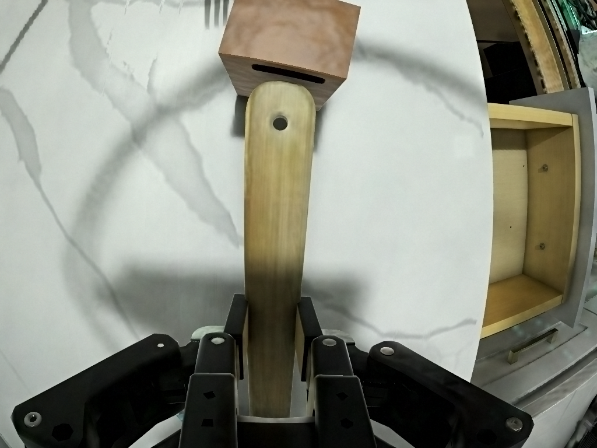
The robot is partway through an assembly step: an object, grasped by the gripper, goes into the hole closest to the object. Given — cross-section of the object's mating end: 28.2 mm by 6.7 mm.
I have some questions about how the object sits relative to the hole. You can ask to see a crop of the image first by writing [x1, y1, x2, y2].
[80, 0, 380, 300]
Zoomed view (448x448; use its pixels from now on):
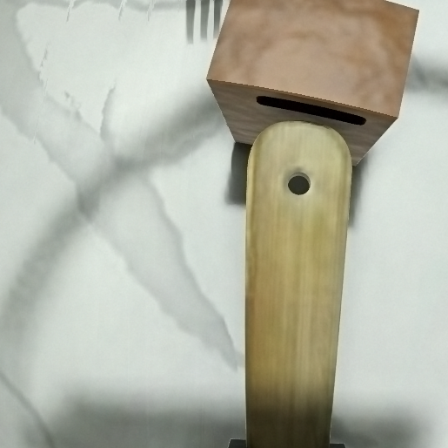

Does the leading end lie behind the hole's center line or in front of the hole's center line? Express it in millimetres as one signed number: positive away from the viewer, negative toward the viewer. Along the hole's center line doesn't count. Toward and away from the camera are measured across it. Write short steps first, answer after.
Leading end at (302, 122), hole at (311, 109)
Gap along the axis ≈ 2.9 mm
Pushed straight in, it lands at (305, 112)
Its miss has a component of 4.2 px away from the viewer
Scale that way ≈ 1.1 px/mm
Offset = 4.2 / 1.1 = 3.8 mm
=> 3.8

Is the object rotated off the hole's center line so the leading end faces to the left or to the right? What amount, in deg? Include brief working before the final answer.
Leading end at (302, 122)
50 mm back along its center line: (291, 301)
If it were straight, that would be at (265, 298)
The difference has a component of 26.8 px to the right
At about 3.63 px/mm, that's 26.8 / 3.63 = 7.4 mm
Its tail end leans asin(7.4 / 50) = 9° that way, so its leading end points to the left
=> Left, 9°

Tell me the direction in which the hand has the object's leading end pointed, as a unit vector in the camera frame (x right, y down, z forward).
[0.06, -0.98, -0.20]

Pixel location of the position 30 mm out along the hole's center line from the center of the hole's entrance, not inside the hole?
(287, 216)
